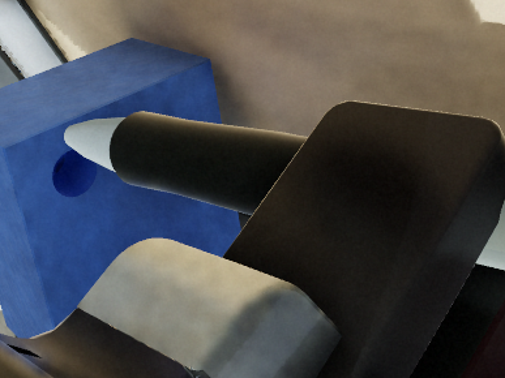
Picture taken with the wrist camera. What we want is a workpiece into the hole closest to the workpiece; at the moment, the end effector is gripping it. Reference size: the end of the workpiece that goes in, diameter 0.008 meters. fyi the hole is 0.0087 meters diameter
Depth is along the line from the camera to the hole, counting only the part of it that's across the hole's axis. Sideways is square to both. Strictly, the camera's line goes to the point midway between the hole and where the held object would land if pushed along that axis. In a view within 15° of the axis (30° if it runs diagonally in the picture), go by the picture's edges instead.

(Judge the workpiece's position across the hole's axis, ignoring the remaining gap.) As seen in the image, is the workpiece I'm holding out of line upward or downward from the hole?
upward
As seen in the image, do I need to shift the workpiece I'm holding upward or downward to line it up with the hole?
downward
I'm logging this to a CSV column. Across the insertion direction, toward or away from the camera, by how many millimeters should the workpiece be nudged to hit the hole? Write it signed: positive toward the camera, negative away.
-6
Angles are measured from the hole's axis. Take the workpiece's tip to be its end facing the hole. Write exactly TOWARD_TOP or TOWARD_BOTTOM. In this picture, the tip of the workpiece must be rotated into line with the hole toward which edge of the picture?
TOWARD_TOP
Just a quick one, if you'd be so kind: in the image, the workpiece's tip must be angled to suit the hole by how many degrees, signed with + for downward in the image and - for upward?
-9°
